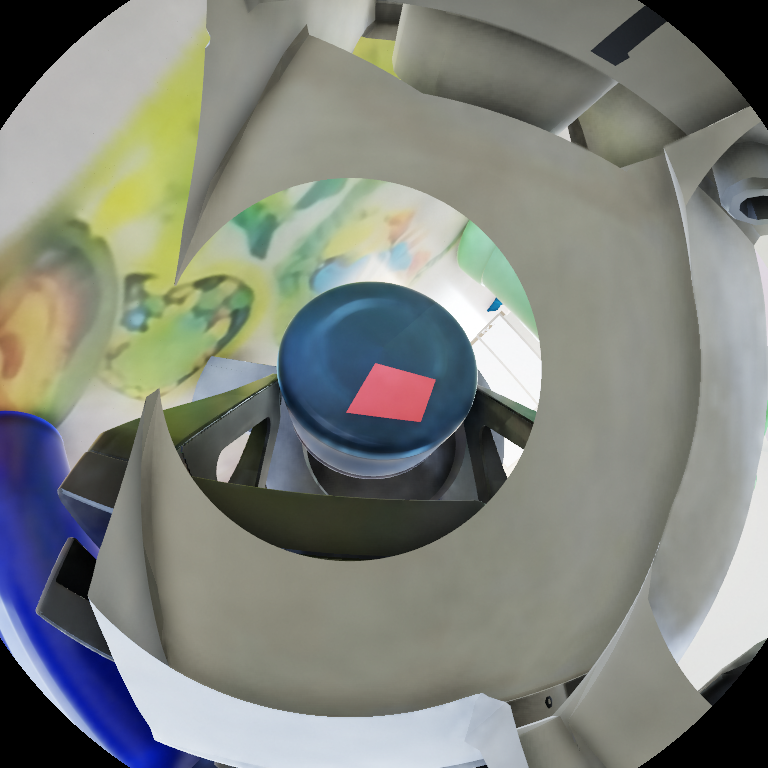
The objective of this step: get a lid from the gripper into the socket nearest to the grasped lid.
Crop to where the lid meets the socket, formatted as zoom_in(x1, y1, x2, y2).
zoom_in(190, 230, 560, 600)
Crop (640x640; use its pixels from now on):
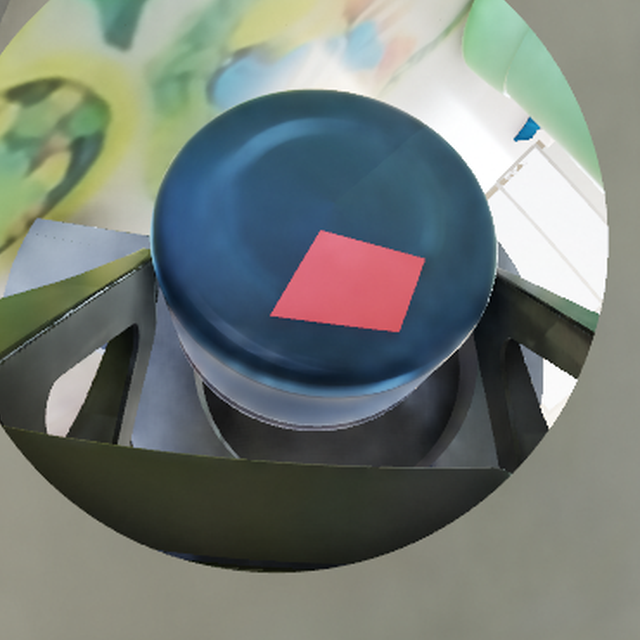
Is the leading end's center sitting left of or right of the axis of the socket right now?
Left
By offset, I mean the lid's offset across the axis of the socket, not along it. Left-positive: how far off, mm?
8 mm
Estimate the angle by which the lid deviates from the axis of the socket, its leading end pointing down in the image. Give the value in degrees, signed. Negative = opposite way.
8
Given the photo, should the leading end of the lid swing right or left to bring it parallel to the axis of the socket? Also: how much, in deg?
Right, 3°
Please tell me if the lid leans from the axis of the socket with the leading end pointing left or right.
Left
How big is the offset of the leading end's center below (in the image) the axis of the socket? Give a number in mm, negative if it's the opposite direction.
-14
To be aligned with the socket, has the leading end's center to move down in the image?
Yes
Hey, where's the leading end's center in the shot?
[311, 293]
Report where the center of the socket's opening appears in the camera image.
[338, 353]
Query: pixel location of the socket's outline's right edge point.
[477, 353]
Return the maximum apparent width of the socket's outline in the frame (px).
285 px
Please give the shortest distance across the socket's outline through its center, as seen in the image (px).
276 px
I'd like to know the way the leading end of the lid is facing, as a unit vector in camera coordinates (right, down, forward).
[-0.15, 0.47, 0.87]
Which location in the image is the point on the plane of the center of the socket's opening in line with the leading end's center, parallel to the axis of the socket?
[310, 300]
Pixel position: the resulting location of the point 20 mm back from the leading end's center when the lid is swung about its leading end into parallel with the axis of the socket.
[316, 266]
